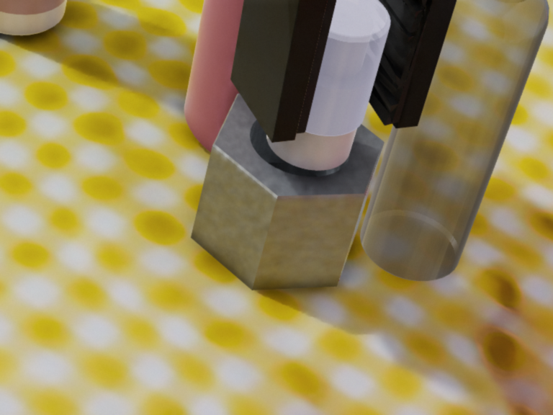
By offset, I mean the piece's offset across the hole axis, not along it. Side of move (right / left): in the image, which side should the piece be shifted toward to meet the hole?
Left
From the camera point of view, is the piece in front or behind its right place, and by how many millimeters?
In front, 2.5 mm
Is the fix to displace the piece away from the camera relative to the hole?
Yes
